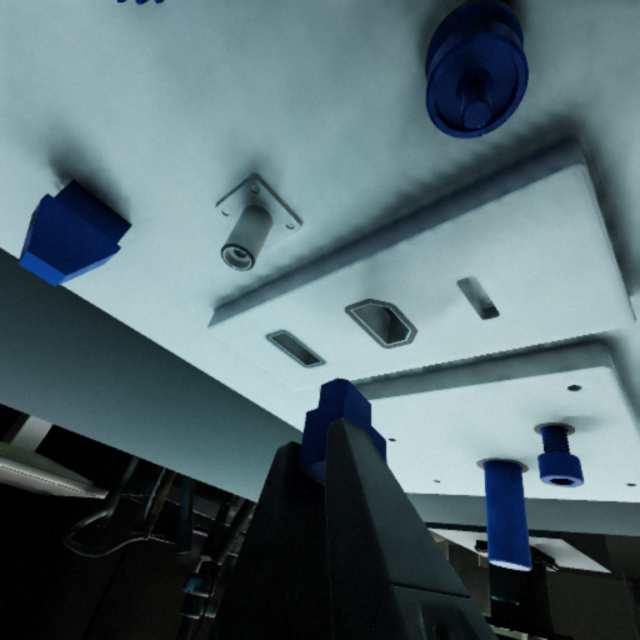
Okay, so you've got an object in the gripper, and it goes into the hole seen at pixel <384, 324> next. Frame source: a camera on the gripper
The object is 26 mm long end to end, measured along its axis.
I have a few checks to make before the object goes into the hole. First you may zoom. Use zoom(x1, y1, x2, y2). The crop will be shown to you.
zoom(300, 260, 490, 450)
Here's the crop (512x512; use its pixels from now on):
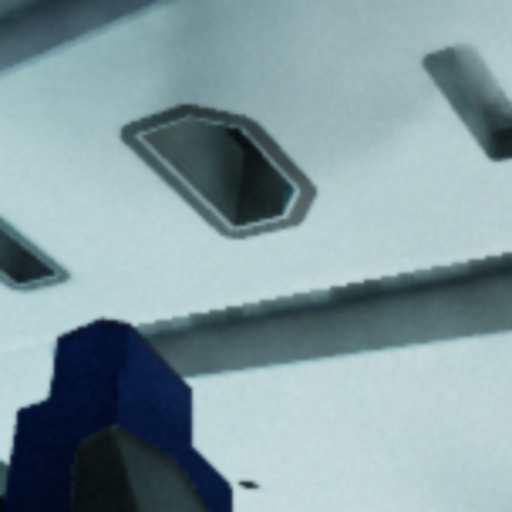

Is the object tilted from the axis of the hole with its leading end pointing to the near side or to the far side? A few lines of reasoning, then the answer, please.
If it were straight, the object would be seen about 65° from end-on
It's seen about 51° from end-on
Its back end leans 65 - 51 = 14° to the near side, so its leading end points to the far side
Final answer: Far side

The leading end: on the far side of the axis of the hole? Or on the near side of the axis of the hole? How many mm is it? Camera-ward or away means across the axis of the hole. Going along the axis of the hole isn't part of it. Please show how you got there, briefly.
Leading end at (130, 368), hole at (227, 173)
Gap along the axis ≈ 19.0 mm
Pushed straight in, it lands at (157, 225)
Its miss has a component of 62.8 px to the far side
Scale that way ≈ 5.02 px/mm
Offset = 62.8 / 5.02 = 12.5 mm
Final answer: 12.5 mm to the far side
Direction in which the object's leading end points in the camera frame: [0.10, -0.63, 0.77]
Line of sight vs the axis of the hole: 53 deg
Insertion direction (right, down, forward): [0.22, -0.78, 0.58]
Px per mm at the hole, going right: 9.3
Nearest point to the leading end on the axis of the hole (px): (205, 326)
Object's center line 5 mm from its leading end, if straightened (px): (122, 411)
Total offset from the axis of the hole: 14.3 mm
